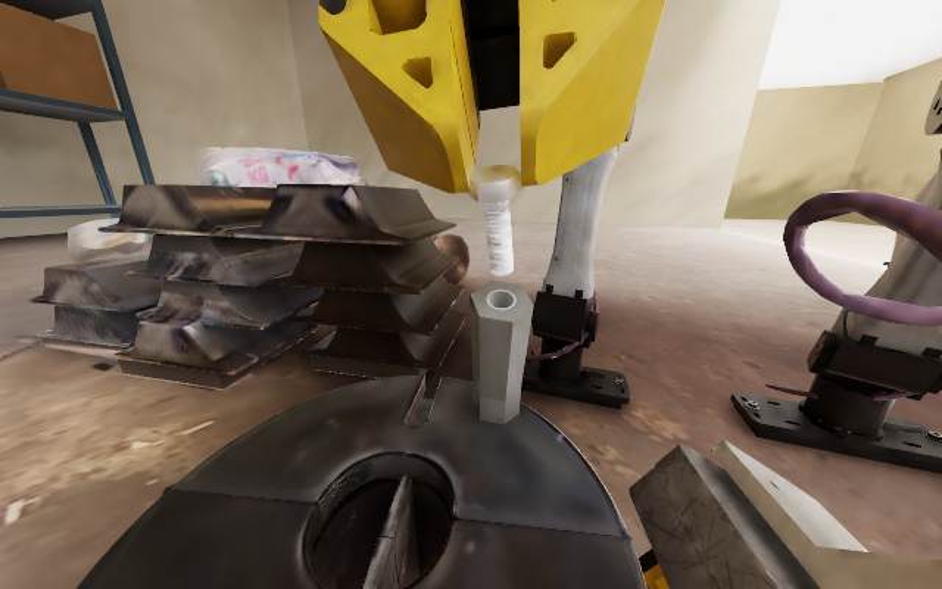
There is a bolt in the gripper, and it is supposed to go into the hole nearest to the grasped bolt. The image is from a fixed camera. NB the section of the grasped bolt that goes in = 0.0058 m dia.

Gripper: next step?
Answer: Swing the bolt's rear end 7 degrees right, pivoting on its leading end. Move the bolt 0.19 cm toward the camera. Then slide it straight in.
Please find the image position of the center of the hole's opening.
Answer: (501, 299)
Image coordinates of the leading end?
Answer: (502, 270)
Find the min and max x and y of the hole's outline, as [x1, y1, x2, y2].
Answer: [488, 291, 514, 308]
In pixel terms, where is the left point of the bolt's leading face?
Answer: (490, 270)
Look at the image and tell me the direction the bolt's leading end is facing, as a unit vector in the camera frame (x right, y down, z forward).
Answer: [0.14, 0.76, 0.64]
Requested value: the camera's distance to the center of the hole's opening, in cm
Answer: 8.1 cm
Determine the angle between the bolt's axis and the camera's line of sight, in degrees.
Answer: 54 degrees
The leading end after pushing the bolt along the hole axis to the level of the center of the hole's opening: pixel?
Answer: (500, 294)
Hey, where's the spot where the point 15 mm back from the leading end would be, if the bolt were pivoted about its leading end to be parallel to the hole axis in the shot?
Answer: (504, 215)
